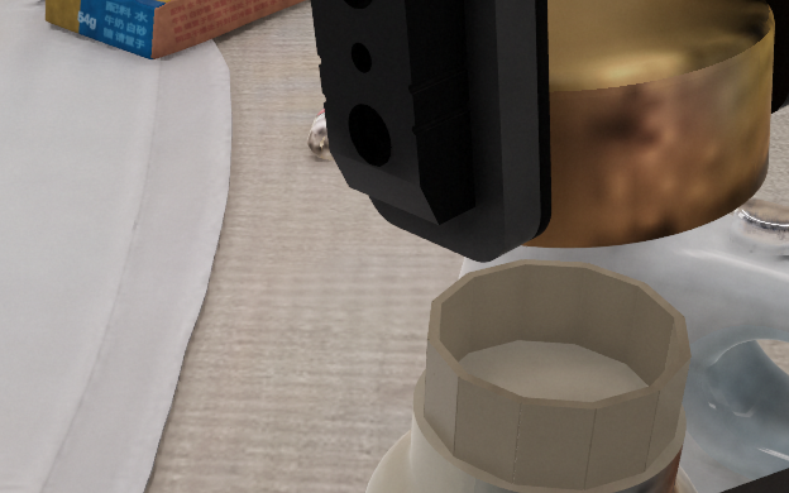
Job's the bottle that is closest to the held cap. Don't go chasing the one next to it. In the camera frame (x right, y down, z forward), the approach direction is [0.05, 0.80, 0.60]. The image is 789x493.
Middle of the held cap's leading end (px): [583, 171]
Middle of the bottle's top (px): [557, 327]
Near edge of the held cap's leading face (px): [573, 250]
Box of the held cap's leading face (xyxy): [412, 107, 767, 250]
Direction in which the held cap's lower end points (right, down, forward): [0.15, 0.85, 0.51]
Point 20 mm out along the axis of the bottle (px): [572, 196]
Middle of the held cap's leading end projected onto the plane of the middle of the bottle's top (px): [562, 348]
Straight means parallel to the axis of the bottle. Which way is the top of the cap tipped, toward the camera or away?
away
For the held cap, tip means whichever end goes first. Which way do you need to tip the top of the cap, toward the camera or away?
toward
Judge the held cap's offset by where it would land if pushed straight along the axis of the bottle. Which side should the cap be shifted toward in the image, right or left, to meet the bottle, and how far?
Left, 0.9 mm
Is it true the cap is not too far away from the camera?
Yes
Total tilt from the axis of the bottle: 8°
